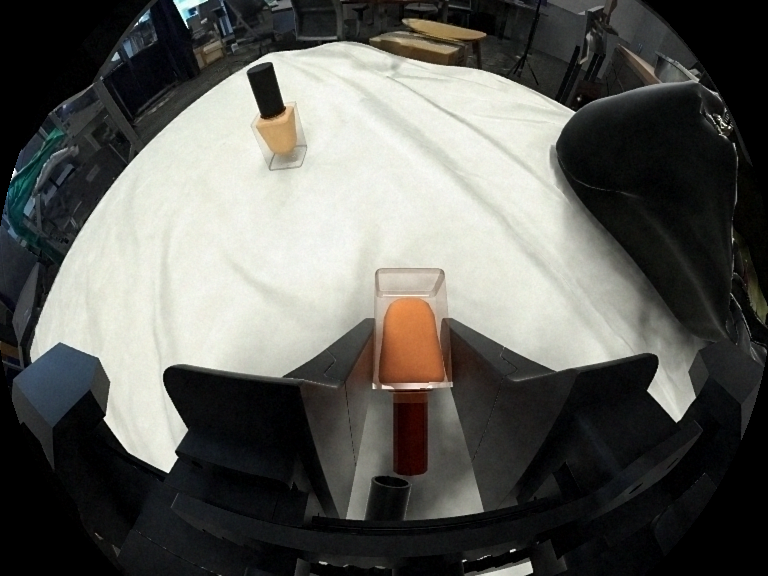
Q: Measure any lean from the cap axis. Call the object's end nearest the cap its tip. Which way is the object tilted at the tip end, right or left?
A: Right

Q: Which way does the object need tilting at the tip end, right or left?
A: Left

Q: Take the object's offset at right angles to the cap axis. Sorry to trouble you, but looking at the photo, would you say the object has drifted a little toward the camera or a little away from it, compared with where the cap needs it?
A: toward

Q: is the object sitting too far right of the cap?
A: yes

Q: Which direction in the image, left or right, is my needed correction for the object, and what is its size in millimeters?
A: Left, 6.5 mm

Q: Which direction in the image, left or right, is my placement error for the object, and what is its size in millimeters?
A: Right, 6.5 mm

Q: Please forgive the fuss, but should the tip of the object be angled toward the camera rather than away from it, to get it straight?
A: Yes

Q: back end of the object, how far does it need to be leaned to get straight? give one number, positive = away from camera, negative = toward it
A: +2.3°
